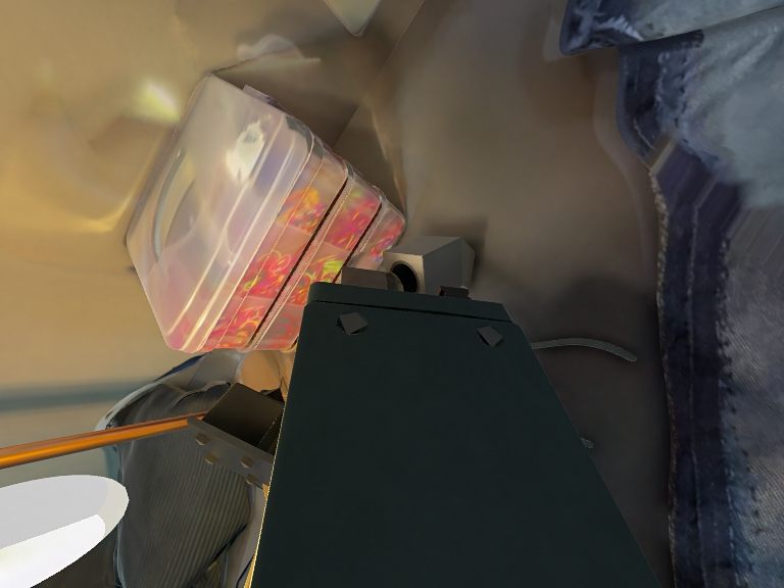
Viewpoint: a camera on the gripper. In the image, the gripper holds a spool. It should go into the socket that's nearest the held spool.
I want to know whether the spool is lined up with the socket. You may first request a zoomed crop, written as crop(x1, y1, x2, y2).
crop(350, 240, 460, 350)
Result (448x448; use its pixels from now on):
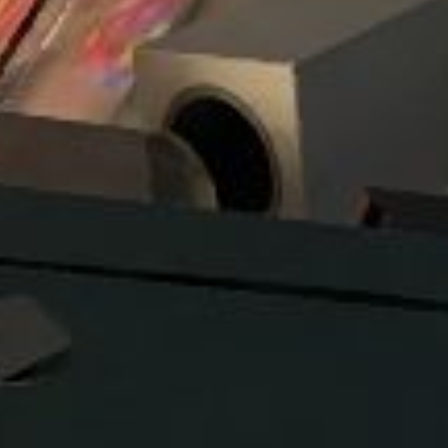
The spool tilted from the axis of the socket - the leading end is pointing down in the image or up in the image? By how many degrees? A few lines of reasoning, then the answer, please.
Leading end at (170, 192)
10 mm back along its center line: (124, 217)
If it were straight, that would be at (125, 216)
The difference has a component of 0.7 px down in the image
At about 6.81 px/mm, that's 0.7 / 6.81 = 0.1 mm
Its back end leans asin(0.1 / 10) = 1° that way, so its leading end points up in the image
So: up, 1°
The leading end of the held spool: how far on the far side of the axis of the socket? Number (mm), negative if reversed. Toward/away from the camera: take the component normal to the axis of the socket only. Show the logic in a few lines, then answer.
Leading end at (170, 192), socket at (219, 166)
Gap along the axis ≈ 6.7 mm
Pushed straight in, it lands at (198, 177)
Its miss has a component of 23.8 px away from the camera
Scale that way ≈ 4.51 px/mm
Offset = 23.8 / 4.51 = 5.3 mm
So: 5.3
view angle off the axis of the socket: 45°
